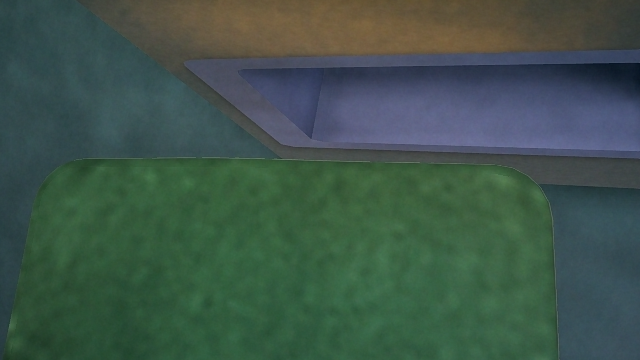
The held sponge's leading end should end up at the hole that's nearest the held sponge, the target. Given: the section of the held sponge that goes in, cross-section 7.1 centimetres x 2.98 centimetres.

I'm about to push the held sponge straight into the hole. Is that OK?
No. Tilt the held sponge's rear end 6° left, pivoting on its leading end. Turn it 14° counterclockwise, as seen from its rear end. Move the held sponge 26.0 mm right. Then push it straight in.
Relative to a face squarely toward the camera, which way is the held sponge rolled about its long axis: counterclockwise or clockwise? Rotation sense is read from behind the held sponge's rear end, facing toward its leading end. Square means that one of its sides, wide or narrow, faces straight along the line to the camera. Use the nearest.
counterclockwise
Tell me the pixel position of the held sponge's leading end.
(302, 186)
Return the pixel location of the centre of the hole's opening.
(487, 111)
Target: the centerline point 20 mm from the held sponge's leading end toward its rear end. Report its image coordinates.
(291, 319)
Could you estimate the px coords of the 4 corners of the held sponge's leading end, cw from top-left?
(57, 150), (532, 159), (515, 217), (138, 204)
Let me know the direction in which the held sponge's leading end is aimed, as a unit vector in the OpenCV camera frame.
[0.08, -0.96, 0.28]
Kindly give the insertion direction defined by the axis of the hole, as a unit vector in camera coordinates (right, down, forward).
[0.17, -0.95, 0.26]
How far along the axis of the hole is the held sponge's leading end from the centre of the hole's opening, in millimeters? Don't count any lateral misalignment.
16.3 mm
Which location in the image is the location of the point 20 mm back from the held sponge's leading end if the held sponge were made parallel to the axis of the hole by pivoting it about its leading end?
(277, 317)
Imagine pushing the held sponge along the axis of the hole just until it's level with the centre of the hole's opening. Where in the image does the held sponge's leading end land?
(320, 87)
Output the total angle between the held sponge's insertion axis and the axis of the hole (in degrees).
6°
